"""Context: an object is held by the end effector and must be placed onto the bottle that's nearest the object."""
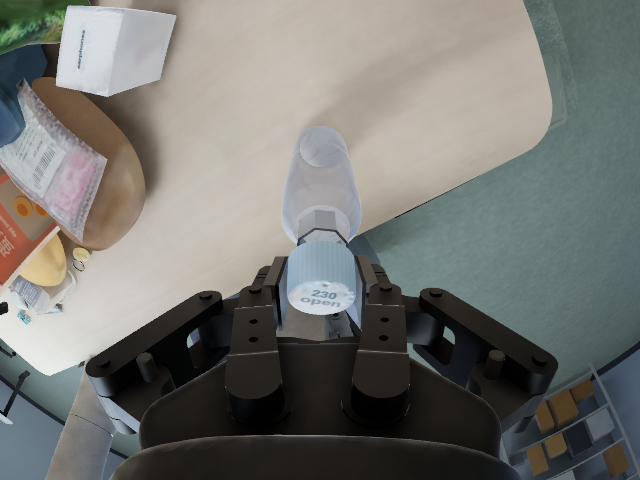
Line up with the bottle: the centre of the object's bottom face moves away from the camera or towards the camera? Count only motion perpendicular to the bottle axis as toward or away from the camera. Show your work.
Leading end at (321, 261), bottle at (322, 250)
Gap along the axis ≈ 6.5 mm
Pushed straight on, it lands at (321, 253)
Its miss has a component of 3.8 px away from the camera
Scale that way ≈ 1.52 px/mm
Offset = 3.8 / 1.52 = 2.5 mm
Answer: Towards
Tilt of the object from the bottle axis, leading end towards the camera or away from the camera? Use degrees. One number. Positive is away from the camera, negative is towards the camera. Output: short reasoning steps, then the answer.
If it were straight, the object would be seen about 39° from end-on
It's seen about 52° from end-on
Its back end leans 52 - 39 = 13° away from the camera, so its leading end points towards the camera
Answer: -13
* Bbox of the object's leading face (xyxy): [288, 239, 354, 280]
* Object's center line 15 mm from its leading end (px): (321, 286)
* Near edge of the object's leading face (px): (320, 239)
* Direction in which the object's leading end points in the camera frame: [0.00, -0.75, 0.67]
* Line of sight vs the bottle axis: 37 degrees
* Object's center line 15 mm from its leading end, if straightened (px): (321, 281)
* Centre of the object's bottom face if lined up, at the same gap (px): (322, 257)
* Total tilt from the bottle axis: 13 degrees
